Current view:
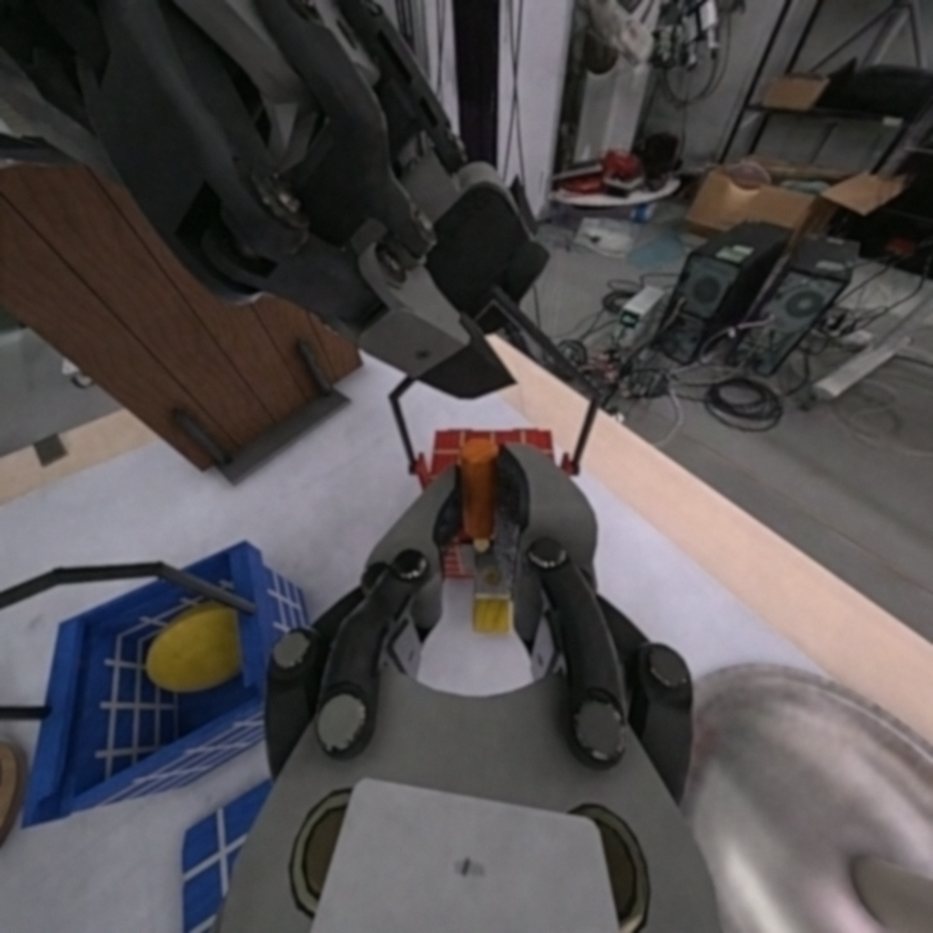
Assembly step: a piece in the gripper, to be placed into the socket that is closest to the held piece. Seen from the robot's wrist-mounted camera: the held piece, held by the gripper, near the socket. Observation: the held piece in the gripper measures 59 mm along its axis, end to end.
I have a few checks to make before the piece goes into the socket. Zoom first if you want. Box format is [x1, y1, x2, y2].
[420, 480, 530, 590]
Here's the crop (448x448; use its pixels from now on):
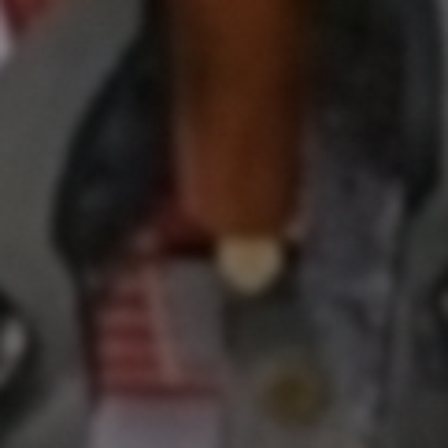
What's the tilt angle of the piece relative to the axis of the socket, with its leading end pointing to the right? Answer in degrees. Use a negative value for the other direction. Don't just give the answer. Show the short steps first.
Leading end at x=249, y=277
30 mm back along its center line: x=245, y=101
If it were straight, that would be at x=242, y=153
The difference has a component of 2.8 px to the right
At about 10.35 px/mm, that's 2.8 / 10.35 = 0.3 mm
Its rear end leans asin(0.3 / 30) = 1° that way, so its leading end points to the left
Final answer: -1
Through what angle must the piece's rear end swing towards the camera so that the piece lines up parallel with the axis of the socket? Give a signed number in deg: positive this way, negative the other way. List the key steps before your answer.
If it were straight, the piece would be seen about 23° from end-on
It's seen about 34° from end-on
Its rear end leans 34 - 23 = 11° further from the camera, so its leading end points nearer to the camera
Final answer: 11
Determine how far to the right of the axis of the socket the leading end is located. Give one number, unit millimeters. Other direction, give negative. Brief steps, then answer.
Leading end at x=249, y=277, socket at x=292, y=389
Gap along the axis ≈ 19.6 mm
Pushed straight in, it lands at x=253, y=339
Its miss has a component of 37.9 px to the left
Scale that way ≈ 8.16 px/mm
Offset = 37.9 / 8.16 = 4.6 mm
Final answer: -4.6
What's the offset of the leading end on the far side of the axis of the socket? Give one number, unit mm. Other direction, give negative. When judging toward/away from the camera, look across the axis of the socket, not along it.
6.3
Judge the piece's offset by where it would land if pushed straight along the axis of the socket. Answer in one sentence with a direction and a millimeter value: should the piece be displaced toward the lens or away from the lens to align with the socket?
It should be displaced 6.3 mm toward the lens.
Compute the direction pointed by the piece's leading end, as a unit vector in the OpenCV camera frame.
[0.05, 0.74, 0.67]
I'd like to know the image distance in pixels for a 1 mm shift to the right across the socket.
8.3
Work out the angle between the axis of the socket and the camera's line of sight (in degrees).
18
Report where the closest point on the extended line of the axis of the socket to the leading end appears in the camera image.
x=293, y=330
